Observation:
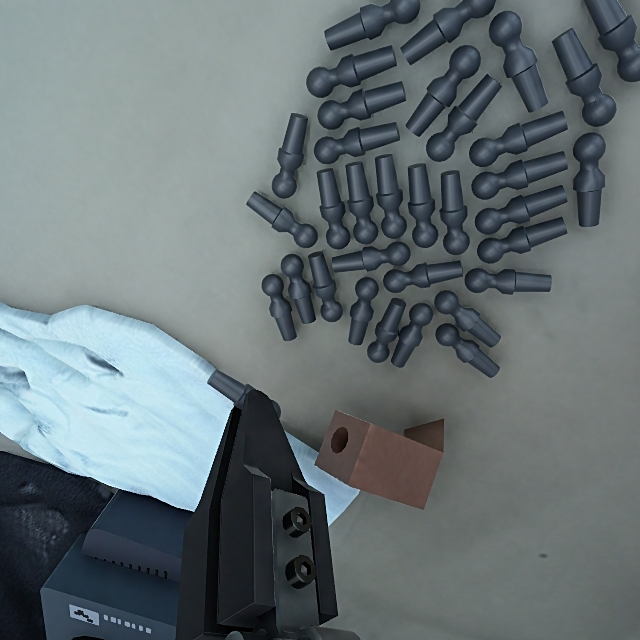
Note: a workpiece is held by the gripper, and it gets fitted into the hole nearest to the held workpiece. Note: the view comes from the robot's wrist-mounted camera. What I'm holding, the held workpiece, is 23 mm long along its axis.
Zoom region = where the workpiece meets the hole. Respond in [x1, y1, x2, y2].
[140, 240, 390, 490]
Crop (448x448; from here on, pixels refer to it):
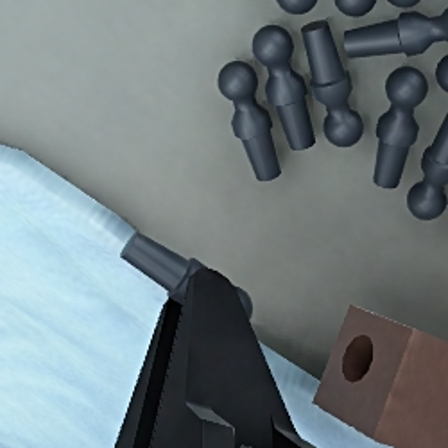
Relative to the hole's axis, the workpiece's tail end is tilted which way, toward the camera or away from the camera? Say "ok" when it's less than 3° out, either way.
away
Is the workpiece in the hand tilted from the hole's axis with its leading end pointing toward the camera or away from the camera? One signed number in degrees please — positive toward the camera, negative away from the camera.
10
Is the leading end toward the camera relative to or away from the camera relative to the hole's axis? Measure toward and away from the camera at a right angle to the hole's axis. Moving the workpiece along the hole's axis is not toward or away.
away
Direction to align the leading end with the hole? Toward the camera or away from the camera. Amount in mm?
2.4 mm toward
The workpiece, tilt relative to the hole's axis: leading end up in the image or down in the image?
down
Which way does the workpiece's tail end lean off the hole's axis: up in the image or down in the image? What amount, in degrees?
11° up
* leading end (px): (248, 319)
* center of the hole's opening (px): (357, 358)
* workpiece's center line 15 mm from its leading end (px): (171, 271)
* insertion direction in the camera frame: [0.78, 0.39, 0.48]
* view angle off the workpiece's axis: 71°
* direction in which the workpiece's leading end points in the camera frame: [0.78, 0.56, 0.29]
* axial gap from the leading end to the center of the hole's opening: 21.0 mm
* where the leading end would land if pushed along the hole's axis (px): (349, 357)
